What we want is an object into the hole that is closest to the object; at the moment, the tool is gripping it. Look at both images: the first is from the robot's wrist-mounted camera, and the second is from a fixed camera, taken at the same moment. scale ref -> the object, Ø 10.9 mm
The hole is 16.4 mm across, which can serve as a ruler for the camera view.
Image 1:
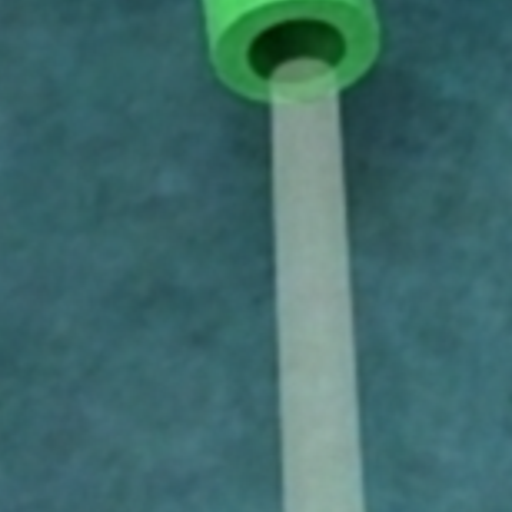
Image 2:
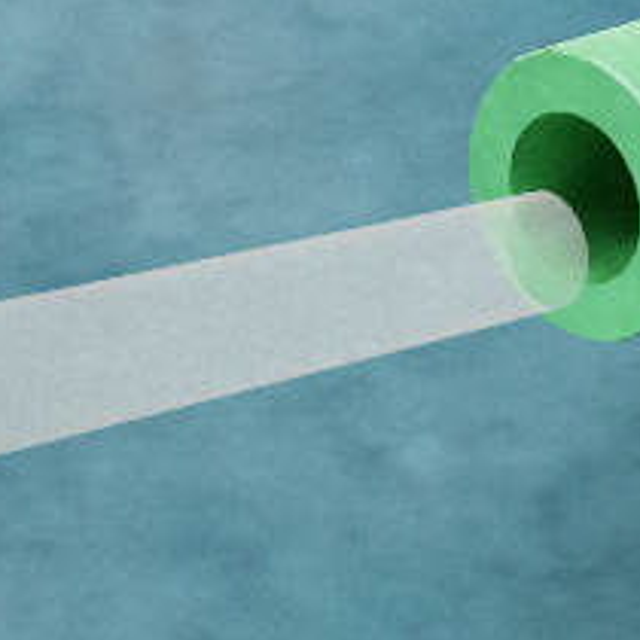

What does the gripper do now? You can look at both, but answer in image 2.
Tilt the object's tail end 6 deg toward the bottom of the picture, pivoting on its leading end. Shift the object 3.5 mm toward the top of the picture and 2.6 mm nearer to the camera. Then push it straight in.
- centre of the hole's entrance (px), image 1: (296, 51)
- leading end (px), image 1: (303, 80)
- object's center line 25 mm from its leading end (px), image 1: (309, 196)
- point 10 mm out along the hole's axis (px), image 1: (304, 97)
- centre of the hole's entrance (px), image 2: (573, 199)
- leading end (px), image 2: (547, 249)
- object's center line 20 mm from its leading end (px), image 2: (371, 290)
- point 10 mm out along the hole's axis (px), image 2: (496, 227)
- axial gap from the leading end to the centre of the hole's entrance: 3.0 mm
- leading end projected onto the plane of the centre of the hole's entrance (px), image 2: (569, 241)
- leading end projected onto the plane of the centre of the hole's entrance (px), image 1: (301, 67)
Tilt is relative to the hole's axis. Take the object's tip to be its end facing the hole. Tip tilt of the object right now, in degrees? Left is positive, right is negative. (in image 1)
-5°
